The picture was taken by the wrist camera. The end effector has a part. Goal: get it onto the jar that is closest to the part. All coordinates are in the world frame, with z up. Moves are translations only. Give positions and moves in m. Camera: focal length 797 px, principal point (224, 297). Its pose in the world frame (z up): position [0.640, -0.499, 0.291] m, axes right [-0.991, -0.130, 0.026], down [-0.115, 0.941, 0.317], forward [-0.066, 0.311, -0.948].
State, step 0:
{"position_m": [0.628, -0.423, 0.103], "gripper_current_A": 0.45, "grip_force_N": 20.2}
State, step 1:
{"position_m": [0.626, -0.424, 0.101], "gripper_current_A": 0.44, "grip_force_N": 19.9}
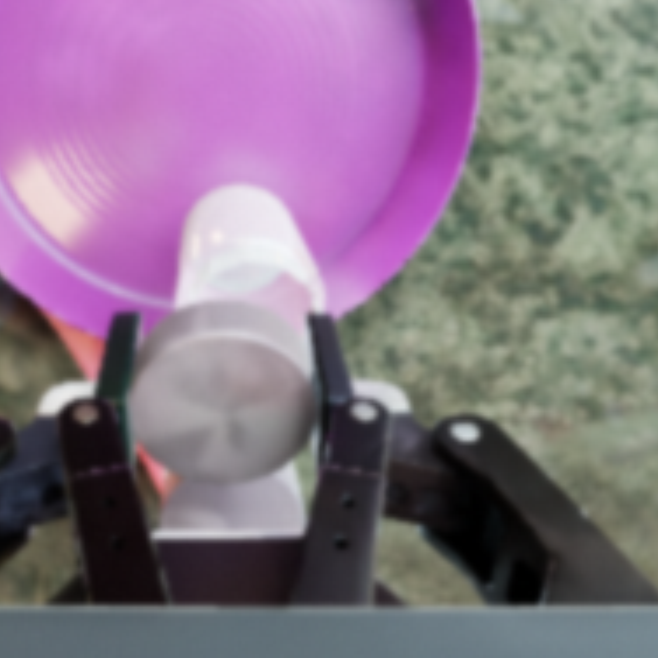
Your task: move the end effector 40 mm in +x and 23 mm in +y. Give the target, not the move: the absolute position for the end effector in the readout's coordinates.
[0.666, -0.401, 0.101]

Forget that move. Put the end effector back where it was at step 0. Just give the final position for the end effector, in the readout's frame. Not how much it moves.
[0.628, -0.423, 0.103]
